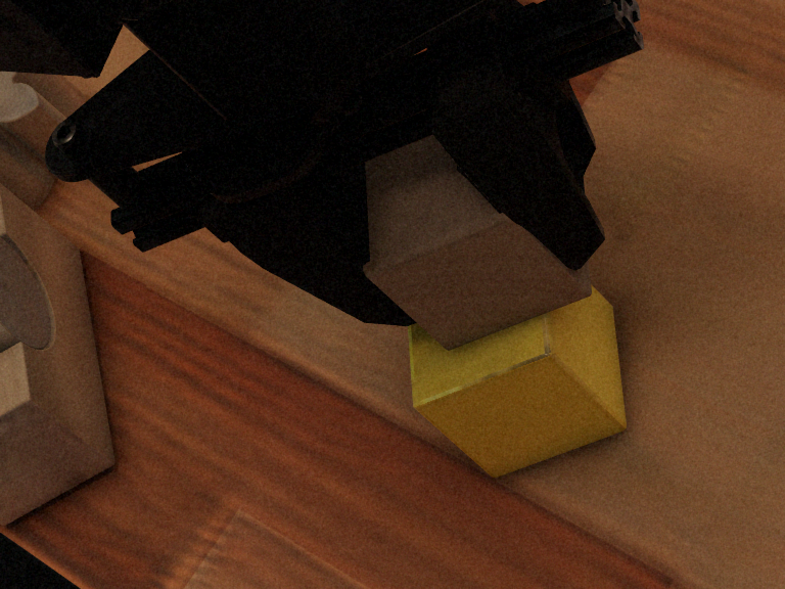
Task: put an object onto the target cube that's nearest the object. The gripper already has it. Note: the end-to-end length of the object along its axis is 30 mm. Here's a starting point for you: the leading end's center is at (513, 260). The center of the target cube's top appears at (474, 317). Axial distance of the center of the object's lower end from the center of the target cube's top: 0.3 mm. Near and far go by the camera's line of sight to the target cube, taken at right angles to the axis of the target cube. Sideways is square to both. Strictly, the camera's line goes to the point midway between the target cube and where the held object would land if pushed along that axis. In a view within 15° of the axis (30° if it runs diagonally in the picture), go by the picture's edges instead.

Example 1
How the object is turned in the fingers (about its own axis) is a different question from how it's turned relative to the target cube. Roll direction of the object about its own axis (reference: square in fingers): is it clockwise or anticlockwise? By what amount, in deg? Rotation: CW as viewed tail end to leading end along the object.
1° anticlockwise

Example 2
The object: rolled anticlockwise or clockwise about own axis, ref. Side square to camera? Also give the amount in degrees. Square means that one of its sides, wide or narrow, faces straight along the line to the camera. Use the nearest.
31° clockwise

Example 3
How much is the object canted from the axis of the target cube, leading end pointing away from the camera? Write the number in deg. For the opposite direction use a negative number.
1
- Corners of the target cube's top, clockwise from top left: (401, 281), (538, 226), (551, 355), (410, 409)
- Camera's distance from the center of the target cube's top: 56.3 cm
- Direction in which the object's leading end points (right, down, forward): [0.52, 0.47, 0.71]
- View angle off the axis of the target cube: 44°
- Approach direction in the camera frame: [0.52, 0.48, 0.71]
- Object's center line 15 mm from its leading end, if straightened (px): (472, 219)
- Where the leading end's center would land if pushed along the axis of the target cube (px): (514, 261)
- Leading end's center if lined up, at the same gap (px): (473, 316)
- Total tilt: 1°
